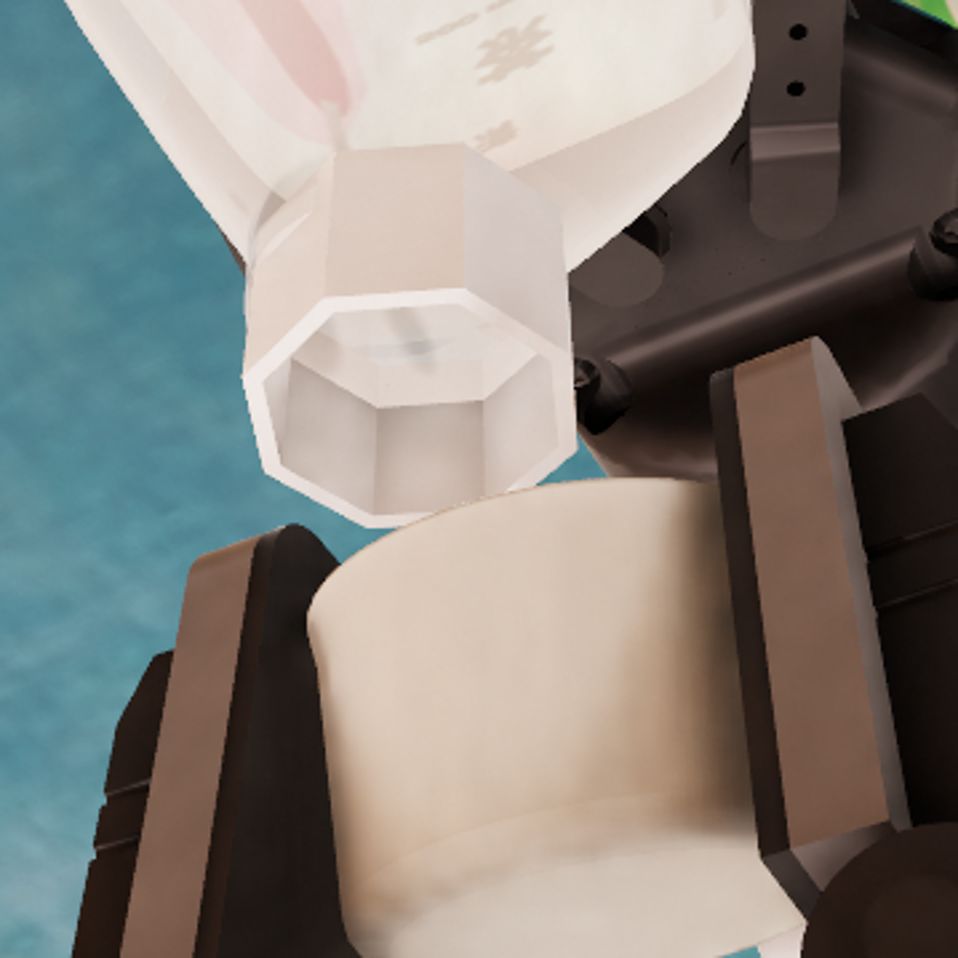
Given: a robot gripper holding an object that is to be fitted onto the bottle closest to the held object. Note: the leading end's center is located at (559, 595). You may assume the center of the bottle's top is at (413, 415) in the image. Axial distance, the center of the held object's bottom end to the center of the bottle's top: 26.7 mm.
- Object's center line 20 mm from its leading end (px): (609, 901)
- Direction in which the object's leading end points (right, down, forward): [-0.15, -0.86, 0.49]
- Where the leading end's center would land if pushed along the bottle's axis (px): (547, 319)
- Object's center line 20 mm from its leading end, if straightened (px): (570, 861)
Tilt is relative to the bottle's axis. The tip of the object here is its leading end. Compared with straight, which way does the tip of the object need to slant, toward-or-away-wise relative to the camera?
Away from the camera
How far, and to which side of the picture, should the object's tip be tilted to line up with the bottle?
7.1° to the right
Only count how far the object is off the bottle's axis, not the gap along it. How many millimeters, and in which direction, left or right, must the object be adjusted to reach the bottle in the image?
10 mm, left
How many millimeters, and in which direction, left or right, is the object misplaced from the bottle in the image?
10 mm, right
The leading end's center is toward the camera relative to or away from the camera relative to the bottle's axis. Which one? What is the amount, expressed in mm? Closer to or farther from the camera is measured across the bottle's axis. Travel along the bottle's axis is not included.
Toward, 10 mm
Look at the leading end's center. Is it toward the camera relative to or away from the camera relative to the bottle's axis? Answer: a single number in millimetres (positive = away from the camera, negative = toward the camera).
-10
